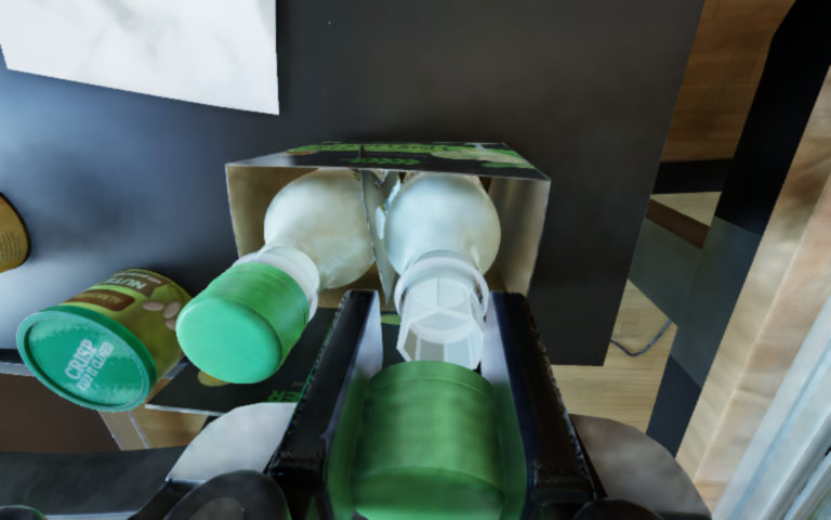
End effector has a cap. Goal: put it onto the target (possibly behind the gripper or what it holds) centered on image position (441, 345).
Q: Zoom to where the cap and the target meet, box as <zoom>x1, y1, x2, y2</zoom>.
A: <zoom>280, 210, 590, 520</zoom>
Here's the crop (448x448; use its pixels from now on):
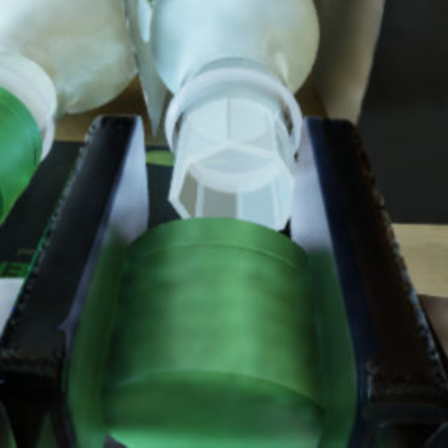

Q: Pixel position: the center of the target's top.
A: (233, 195)

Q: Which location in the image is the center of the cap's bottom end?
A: (217, 277)

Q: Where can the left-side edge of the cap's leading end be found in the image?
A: (120, 272)

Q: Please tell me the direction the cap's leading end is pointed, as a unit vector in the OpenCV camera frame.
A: [0.07, -0.59, 0.81]

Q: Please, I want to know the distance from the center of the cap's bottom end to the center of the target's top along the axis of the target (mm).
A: 14.7 mm

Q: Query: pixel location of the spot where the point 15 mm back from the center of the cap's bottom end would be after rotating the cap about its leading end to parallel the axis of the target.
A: (213, 392)

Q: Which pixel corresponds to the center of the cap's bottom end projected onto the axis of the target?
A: (234, 268)

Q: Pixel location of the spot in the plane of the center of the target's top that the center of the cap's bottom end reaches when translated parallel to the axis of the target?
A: (219, 203)

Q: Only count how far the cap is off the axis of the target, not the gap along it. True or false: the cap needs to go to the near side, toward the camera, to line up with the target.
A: True

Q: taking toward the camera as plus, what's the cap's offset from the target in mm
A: -1.7 mm

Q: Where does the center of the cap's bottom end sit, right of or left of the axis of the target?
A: left

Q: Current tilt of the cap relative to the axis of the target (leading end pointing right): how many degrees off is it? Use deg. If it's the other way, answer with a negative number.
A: 1

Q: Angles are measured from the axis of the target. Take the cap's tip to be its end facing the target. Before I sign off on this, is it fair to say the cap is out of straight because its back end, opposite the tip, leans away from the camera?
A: Yes

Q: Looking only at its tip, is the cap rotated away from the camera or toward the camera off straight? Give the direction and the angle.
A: Toward the camera, 11°
